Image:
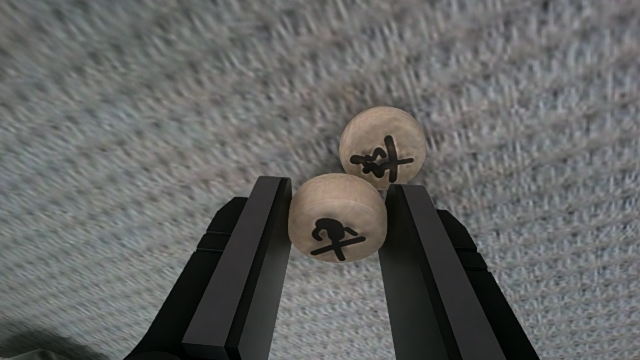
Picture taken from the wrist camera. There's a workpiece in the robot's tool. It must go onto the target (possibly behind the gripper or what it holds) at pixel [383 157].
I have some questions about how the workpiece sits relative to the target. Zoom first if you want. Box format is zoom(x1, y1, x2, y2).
zoom(200, 0, 510, 310)
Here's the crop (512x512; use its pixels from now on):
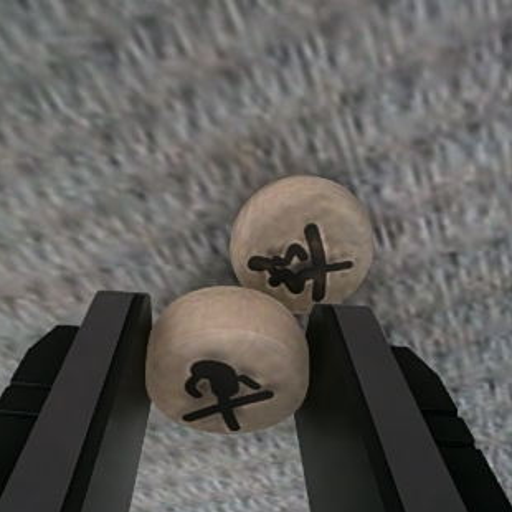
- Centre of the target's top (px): [303, 259]
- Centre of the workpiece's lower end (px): [226, 338]
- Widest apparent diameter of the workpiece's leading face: 148 px
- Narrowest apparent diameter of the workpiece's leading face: 102 px
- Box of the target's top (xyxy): [235, 192, 375, 316]
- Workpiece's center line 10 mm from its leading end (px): [225, 388]
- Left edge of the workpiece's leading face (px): [155, 345]
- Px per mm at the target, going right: 6.0
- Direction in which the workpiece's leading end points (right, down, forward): [0.06, -0.65, 0.75]
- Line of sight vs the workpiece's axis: 46°
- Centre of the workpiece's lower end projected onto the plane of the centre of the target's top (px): [227, 302]

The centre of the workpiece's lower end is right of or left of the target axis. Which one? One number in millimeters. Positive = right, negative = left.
-14.3

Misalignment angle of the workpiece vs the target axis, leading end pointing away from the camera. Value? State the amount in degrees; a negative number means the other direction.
-10

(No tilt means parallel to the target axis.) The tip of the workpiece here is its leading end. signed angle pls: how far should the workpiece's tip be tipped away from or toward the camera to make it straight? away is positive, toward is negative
+10°

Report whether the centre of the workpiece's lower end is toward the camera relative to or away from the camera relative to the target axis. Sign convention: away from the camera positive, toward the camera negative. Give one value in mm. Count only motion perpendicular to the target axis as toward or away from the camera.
+6.6

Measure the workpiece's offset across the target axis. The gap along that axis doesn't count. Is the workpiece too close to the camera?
No.
